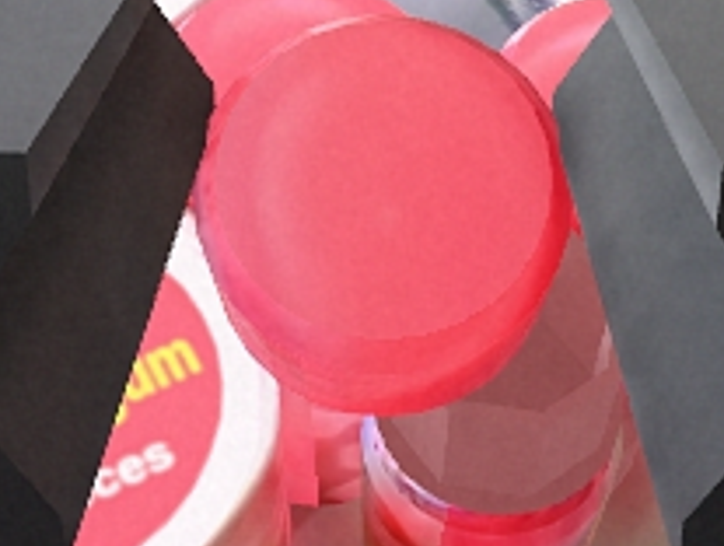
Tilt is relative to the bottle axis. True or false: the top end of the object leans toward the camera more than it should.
True

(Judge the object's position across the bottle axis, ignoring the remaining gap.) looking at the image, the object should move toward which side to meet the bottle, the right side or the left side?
the right side

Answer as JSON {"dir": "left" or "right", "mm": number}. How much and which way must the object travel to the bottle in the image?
{"dir": "right", "mm": 12}

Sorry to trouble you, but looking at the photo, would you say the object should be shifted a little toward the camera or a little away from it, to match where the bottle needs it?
away

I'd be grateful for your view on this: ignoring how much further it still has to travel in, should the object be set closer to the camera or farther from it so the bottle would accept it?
farther

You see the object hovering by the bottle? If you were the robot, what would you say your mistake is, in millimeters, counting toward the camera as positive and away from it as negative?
+3 mm
